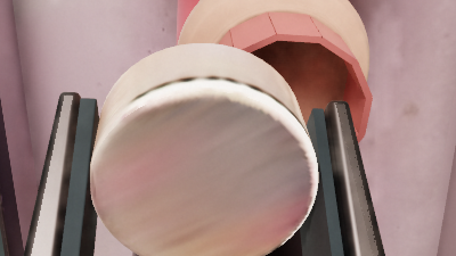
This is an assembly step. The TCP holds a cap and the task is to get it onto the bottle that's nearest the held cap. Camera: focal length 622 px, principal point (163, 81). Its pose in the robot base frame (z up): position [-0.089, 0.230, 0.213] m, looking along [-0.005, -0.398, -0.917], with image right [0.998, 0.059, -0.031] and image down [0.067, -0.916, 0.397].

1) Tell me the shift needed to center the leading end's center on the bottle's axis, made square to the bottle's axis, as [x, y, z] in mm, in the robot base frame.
[18.6, 2.8, 0.0]
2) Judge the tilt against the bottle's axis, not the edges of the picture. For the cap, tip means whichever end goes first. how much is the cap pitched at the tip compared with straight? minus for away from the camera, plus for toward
+5.5°
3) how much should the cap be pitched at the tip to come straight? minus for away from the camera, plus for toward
-5.5°
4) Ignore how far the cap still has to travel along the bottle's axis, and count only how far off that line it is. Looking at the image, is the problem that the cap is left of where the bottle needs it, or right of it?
It's left of it.
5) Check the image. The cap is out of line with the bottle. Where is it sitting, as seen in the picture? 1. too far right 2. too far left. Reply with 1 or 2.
2
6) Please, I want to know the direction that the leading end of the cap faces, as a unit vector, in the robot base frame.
[-0.02, 0.09, -1.00]
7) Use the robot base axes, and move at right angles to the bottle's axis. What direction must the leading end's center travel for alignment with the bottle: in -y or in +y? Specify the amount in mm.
+y, 2.8 mm
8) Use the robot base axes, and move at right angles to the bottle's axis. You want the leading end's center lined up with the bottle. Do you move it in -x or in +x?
+x
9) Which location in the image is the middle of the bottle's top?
(288, 112)
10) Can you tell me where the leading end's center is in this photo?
(199, 131)
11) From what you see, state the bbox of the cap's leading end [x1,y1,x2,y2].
[100, 40, 301, 209]
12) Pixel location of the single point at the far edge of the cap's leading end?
(218, 207)
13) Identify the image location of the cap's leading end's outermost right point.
(300, 113)
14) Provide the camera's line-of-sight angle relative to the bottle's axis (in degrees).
27.7°
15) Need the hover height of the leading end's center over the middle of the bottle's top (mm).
6.0 mm
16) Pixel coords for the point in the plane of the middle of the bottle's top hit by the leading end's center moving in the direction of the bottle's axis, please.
(199, 118)
